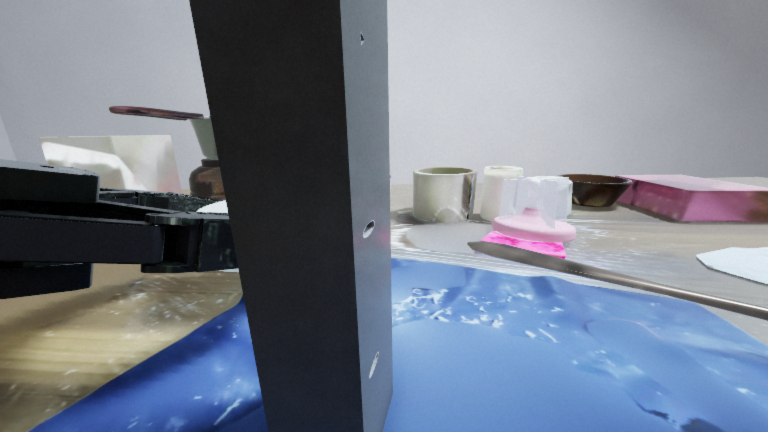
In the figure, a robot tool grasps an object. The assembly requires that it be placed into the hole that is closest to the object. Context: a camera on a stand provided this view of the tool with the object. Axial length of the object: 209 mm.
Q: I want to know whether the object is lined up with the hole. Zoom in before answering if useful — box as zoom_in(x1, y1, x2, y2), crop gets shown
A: zoom_in(300, 30, 670, 400)
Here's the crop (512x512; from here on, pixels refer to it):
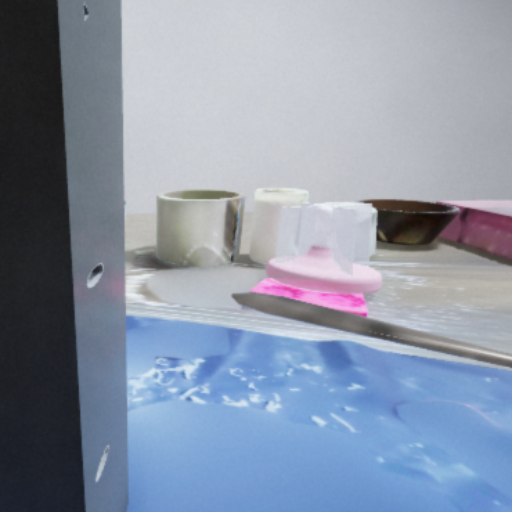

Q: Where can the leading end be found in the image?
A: (232, 294)

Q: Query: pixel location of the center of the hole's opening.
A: (95, 275)

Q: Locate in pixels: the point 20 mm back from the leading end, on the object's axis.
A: (338, 319)

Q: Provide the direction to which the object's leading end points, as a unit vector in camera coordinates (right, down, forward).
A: [-0.75, -0.16, 0.64]

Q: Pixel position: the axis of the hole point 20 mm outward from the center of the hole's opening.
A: (184, 281)

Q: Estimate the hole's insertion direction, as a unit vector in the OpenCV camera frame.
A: [-0.97, -0.06, 0.25]

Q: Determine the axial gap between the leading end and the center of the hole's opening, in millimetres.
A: 30.2

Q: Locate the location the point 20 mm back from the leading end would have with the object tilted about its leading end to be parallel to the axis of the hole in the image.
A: (338, 302)

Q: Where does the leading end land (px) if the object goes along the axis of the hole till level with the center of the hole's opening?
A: (95, 284)

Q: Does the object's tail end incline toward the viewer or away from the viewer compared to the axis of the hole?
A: Toward

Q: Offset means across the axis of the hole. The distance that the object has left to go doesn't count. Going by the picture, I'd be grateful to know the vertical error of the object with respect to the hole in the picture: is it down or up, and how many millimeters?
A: Down, 2.1 mm

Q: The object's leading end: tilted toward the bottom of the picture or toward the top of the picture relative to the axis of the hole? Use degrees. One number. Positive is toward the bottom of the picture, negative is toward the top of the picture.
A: -8

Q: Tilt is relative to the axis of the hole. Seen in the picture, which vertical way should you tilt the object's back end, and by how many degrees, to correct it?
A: Up, 8°
